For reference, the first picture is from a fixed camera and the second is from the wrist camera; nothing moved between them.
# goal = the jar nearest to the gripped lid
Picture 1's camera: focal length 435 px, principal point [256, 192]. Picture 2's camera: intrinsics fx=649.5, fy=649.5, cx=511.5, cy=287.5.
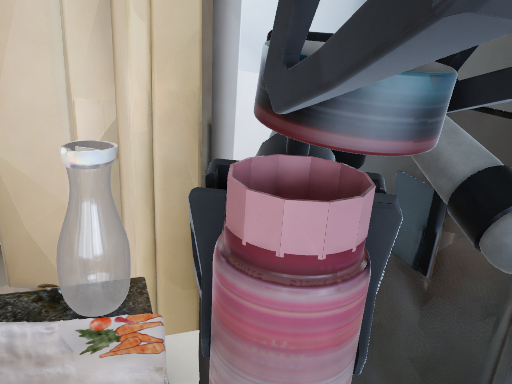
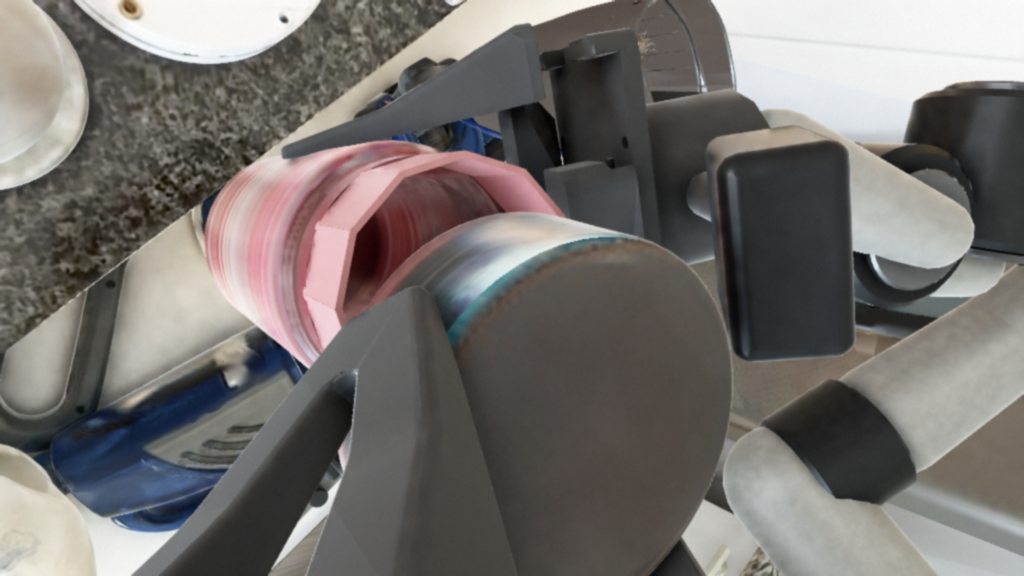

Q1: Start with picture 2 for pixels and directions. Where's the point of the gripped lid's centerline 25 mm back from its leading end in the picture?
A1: [589, 445]
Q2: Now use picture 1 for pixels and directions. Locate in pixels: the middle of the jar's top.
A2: [299, 173]
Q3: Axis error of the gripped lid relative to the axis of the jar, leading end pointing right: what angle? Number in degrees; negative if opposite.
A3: -4
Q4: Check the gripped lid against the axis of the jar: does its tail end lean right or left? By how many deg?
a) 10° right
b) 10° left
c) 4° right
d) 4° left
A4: c
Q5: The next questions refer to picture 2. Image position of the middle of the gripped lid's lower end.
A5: [506, 387]
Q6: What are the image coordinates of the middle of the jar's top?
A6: [471, 290]
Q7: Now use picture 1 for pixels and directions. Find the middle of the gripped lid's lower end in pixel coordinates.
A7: [342, 126]
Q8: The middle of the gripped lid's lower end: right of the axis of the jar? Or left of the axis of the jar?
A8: right
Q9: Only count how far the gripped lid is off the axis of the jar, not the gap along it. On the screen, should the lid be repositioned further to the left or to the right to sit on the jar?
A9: It should be repositioned further to the left.
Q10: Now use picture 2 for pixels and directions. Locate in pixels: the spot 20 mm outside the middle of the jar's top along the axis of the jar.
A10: [525, 306]
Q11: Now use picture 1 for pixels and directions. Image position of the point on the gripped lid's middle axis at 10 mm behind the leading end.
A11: [348, 98]
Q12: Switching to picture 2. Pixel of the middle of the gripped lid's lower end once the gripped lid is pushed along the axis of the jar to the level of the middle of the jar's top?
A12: [449, 360]
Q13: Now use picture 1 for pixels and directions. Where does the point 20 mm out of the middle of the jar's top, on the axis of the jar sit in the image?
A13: [305, 124]
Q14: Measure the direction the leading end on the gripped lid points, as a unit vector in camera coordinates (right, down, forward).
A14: [-0.13, 0.90, 0.41]
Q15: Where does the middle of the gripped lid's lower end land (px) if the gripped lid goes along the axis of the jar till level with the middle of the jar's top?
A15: [334, 183]
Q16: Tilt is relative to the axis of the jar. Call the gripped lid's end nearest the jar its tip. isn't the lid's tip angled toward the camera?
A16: no
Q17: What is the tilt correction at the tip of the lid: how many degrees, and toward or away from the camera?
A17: 4° toward the camera
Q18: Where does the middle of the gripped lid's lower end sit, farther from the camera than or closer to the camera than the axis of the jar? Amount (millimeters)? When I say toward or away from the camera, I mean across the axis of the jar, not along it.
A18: closer, 7.3 mm
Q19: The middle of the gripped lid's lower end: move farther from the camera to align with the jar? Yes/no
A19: yes
